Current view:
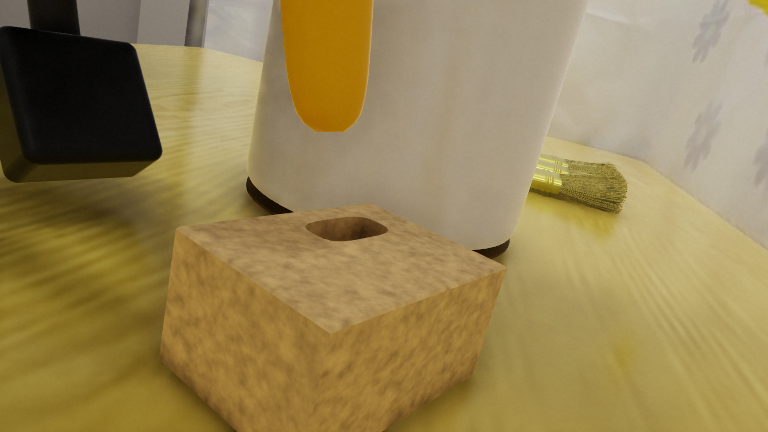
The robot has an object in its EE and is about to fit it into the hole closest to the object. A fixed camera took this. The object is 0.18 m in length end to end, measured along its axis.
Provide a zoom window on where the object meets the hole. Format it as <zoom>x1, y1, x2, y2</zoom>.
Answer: <zoom>20, 0, 440, 420</zoom>
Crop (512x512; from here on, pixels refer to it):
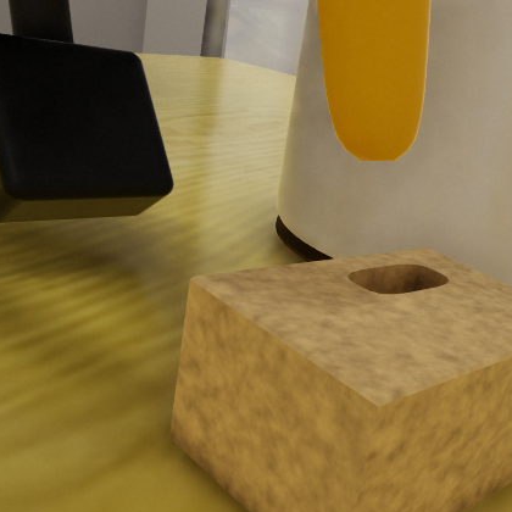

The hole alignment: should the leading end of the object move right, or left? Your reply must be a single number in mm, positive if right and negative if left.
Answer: 8.3

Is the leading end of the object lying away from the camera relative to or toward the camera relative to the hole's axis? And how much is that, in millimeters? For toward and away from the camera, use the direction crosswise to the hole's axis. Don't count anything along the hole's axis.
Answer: toward, 11.3 mm

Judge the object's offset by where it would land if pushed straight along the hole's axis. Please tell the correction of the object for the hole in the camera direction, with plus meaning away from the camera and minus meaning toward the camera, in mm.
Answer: +11.3 mm

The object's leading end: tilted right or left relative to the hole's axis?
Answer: right

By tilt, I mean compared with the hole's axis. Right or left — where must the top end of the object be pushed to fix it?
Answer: It must be pushed to the right.

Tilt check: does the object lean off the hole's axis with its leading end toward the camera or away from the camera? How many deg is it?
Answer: toward, 10.1°

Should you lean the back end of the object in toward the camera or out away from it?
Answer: toward
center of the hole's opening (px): [400, 278]
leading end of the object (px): [377, 160]
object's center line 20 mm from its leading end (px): [376, 35]
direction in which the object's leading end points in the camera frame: [0.00, 0.99, 0.14]
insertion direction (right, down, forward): [-0.23, 0.93, 0.29]
